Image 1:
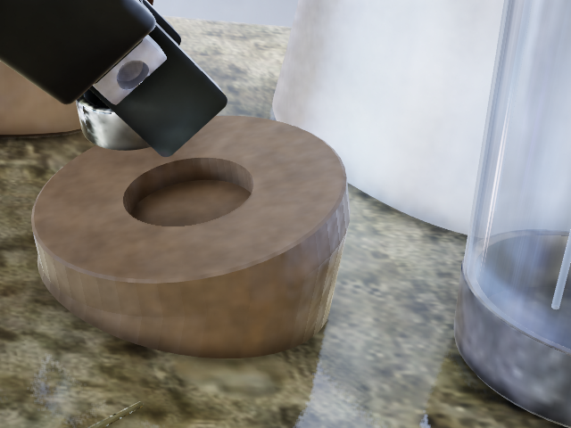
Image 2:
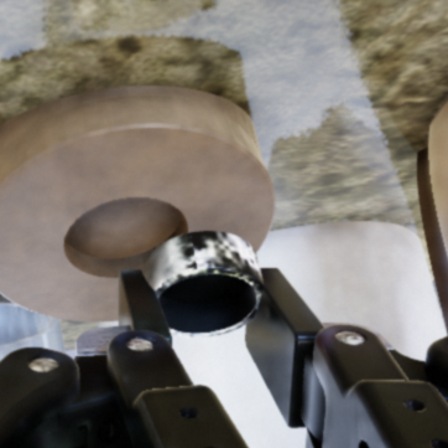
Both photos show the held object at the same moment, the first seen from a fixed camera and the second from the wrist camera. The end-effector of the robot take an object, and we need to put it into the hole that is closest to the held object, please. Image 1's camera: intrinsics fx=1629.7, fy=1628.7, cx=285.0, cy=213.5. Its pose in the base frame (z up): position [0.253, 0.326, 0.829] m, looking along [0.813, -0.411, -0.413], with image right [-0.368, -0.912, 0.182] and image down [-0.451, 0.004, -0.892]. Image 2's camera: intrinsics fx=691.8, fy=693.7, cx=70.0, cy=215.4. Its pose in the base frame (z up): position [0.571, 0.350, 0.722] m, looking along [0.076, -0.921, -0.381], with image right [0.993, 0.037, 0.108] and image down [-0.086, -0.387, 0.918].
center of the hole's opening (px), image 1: (188, 190)
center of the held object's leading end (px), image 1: (136, 119)
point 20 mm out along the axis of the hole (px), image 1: (176, 121)
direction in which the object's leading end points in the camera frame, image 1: [0.10, 0.79, 0.60]
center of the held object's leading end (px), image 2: (198, 267)
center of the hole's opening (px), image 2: (126, 240)
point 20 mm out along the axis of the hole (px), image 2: (139, 303)
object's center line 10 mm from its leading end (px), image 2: (204, 301)
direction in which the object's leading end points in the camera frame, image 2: [-0.02, -0.74, 0.67]
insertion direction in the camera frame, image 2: [-0.11, -0.75, 0.65]
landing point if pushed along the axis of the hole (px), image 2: (184, 219)
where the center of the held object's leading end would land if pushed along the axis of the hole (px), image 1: (146, 172)
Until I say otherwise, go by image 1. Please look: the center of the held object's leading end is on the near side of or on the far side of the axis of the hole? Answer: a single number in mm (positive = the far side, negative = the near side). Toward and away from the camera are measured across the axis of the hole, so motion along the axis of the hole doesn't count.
13
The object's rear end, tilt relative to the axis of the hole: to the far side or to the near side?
near side
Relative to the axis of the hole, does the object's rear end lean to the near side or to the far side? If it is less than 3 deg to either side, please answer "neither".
near side
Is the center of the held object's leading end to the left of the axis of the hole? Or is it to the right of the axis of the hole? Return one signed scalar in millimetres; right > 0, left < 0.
-10
